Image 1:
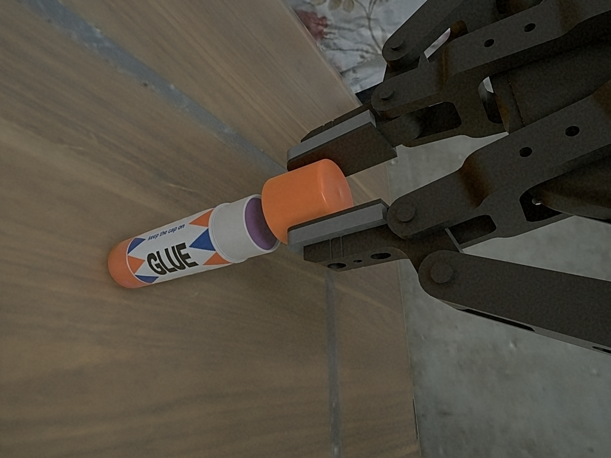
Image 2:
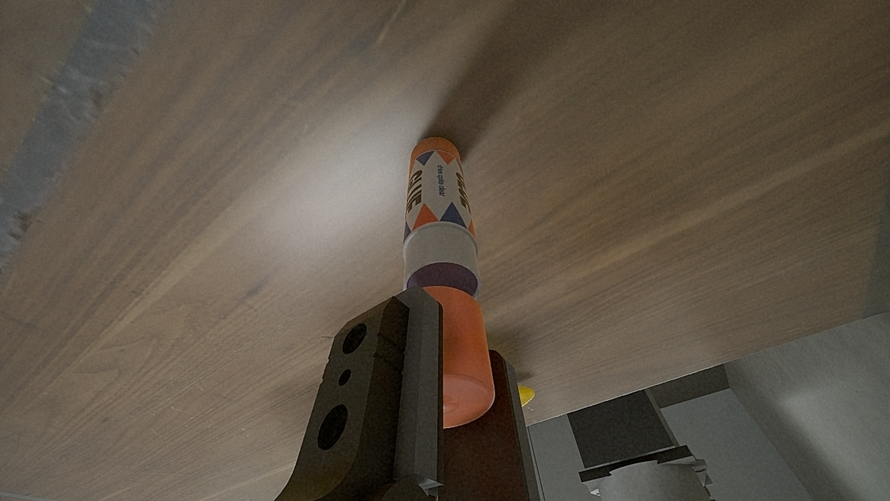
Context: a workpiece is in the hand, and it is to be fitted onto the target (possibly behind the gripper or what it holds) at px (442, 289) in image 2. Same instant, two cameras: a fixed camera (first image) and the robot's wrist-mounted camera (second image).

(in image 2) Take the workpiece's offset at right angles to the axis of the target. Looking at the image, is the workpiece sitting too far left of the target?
Yes
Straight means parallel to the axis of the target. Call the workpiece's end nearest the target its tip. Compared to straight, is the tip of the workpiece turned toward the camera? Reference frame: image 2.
No
